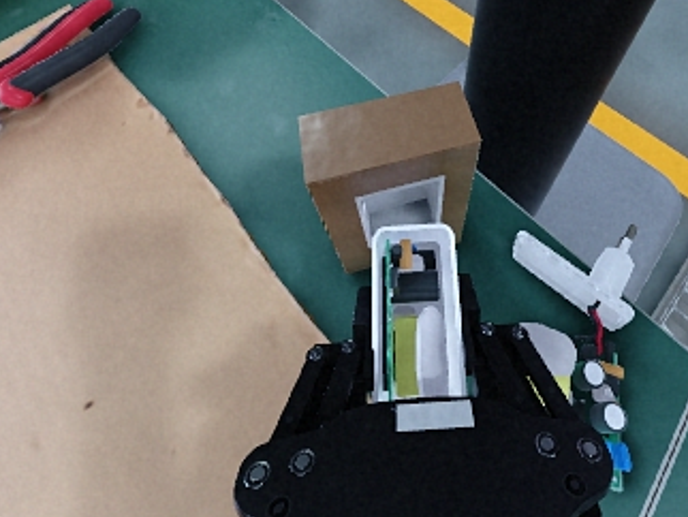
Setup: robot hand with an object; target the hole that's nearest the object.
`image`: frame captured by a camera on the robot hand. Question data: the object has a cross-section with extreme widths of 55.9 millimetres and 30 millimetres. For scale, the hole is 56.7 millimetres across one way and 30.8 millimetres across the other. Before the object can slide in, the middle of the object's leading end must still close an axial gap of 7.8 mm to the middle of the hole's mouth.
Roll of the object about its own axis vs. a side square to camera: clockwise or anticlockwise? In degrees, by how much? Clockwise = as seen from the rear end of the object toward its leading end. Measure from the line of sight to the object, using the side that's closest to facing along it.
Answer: clockwise, 1°
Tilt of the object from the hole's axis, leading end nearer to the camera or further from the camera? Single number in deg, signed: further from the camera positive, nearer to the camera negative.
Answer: -11
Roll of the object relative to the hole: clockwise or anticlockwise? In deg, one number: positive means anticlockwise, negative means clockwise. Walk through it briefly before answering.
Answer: Across its leading end, its midline runs from (379, 234) to (444, 230)
Matched to the hole, that would run from (379, 234) to (444, 230)
So it's rolled about 0°
=> 0
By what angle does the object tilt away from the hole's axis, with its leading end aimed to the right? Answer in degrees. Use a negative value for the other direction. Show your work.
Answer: Leading end at (412, 232)
50 mm back along its center line: (418, 379)
If it were straight, that would be at (446, 374)
The difference has a component of 29.2 px to the left
At about 2.81 px/mm, that's 29.2 / 2.81 = 10.4 mm
Its rear end leans asin(10.4 / 50) = 12° that way, so its leading end points to the right
=> +12
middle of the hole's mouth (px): (403, 215)
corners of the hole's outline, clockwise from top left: (361, 200), (439, 180), (435, 228), (372, 245)
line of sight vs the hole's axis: 71°
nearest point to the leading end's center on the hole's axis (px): (407, 234)
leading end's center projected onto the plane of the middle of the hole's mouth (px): (407, 214)
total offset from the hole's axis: 2.1 mm
